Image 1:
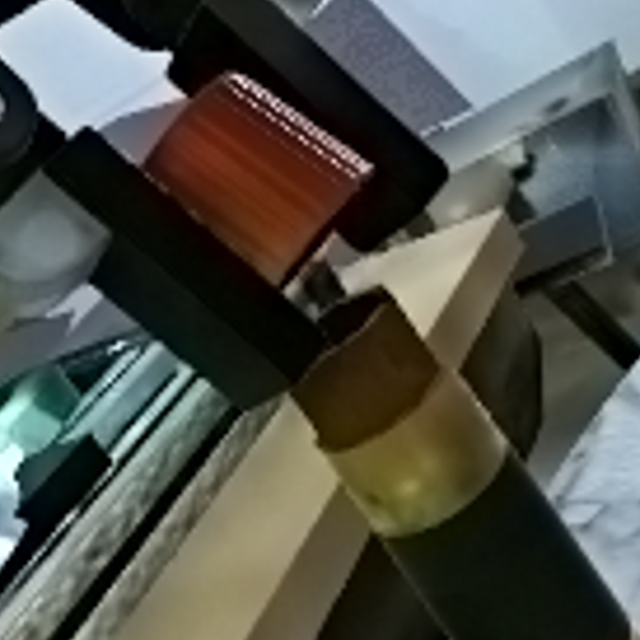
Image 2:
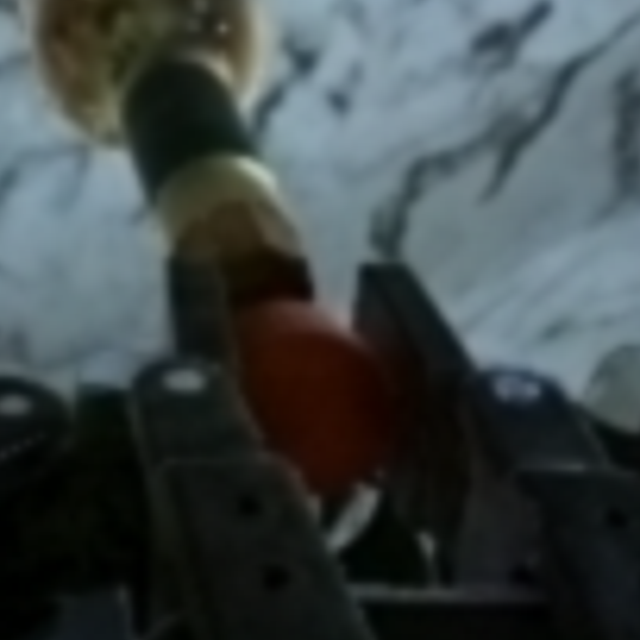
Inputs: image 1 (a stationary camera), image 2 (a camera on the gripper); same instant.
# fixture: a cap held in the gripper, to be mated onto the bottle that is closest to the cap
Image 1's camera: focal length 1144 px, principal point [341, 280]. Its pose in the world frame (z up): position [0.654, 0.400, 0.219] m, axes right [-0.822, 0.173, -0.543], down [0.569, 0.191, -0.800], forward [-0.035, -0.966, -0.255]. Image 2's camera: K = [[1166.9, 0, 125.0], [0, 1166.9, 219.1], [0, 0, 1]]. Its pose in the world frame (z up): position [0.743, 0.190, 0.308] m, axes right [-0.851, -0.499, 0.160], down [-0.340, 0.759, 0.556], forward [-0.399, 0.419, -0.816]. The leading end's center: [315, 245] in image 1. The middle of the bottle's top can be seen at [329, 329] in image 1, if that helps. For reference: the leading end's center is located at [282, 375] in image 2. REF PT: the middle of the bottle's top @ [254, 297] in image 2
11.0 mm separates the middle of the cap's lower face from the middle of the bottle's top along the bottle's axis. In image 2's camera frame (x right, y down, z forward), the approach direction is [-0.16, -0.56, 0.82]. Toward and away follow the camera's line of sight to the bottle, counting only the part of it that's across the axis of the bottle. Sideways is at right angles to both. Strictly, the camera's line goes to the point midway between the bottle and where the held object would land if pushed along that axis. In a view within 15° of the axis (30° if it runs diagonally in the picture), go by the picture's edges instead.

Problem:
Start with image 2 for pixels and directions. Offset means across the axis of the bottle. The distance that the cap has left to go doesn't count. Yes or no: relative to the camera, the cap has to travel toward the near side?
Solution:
Yes

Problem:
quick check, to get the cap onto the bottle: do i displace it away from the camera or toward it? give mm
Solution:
toward the camera, 6.0 mm

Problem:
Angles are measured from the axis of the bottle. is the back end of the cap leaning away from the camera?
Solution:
no

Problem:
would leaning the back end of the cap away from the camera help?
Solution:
yes

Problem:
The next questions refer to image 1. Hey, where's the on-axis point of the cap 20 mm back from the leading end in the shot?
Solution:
[187, 142]

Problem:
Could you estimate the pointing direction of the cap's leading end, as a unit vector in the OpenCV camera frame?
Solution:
[0.78, 0.63, -0.03]

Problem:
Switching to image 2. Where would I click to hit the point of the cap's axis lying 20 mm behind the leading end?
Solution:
[311, 428]

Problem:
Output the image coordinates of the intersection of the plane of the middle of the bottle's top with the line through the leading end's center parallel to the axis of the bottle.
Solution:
[263, 326]

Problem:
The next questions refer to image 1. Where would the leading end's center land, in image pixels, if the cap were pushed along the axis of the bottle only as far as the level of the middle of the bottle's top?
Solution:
[364, 316]

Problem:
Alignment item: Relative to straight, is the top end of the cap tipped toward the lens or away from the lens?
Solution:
The top end is tipped 17° away from the lens.
